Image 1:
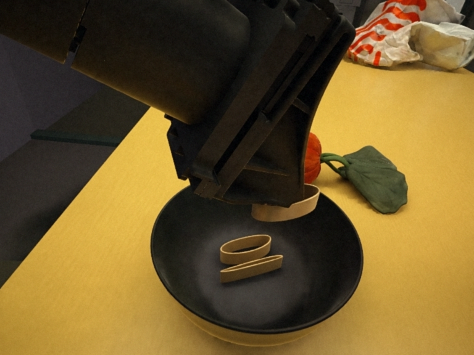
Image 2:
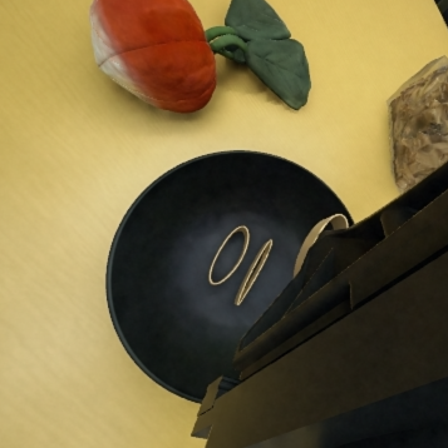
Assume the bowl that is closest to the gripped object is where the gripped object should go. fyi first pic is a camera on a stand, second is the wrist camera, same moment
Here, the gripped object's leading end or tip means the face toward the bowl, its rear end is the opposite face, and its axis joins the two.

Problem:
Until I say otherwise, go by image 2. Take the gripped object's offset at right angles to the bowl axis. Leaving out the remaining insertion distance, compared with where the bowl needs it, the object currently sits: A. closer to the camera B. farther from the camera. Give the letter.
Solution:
B
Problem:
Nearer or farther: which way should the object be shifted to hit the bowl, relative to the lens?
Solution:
Nearer
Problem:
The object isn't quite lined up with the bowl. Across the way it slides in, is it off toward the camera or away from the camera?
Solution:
away
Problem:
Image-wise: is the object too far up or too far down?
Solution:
Too far up
